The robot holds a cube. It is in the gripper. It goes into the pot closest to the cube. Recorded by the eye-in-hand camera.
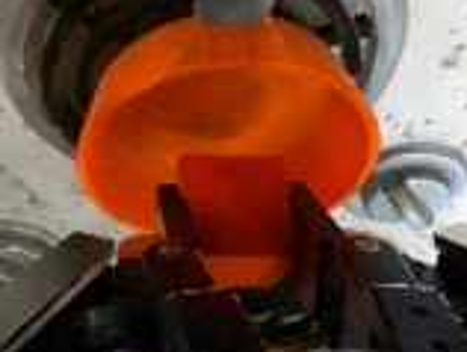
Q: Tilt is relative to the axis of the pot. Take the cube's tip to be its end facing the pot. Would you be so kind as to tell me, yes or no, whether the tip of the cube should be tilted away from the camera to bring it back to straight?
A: Yes
